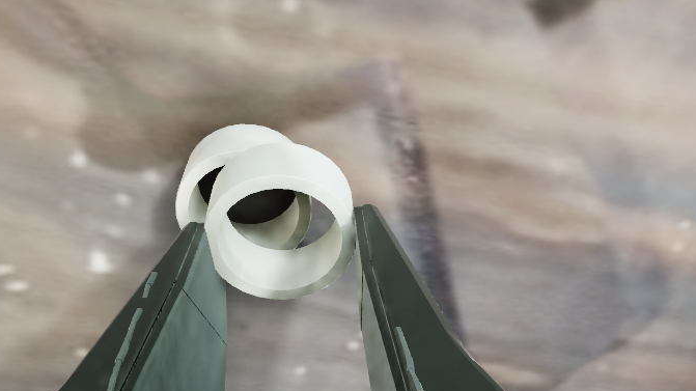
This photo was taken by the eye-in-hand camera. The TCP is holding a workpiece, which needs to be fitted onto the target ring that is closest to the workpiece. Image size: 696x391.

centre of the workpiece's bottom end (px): (282, 204)
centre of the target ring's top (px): (244, 212)
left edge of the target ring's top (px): (174, 206)
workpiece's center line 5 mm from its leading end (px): (281, 222)
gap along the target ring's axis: 3 mm
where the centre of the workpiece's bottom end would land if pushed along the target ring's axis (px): (282, 196)
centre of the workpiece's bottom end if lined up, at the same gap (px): (242, 220)
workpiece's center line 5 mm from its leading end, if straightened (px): (281, 221)
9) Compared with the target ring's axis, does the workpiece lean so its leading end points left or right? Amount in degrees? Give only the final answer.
0°
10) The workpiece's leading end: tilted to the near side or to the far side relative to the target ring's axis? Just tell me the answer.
near side
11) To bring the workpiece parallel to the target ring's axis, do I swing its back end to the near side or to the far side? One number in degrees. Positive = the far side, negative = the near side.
-3
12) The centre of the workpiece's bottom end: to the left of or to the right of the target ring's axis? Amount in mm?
6 mm right
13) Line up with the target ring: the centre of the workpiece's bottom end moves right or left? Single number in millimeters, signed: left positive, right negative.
6
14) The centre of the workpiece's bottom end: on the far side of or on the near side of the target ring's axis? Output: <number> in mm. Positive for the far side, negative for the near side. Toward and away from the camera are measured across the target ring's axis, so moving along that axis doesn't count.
-4
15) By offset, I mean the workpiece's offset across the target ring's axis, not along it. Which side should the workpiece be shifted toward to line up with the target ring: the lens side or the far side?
the far side
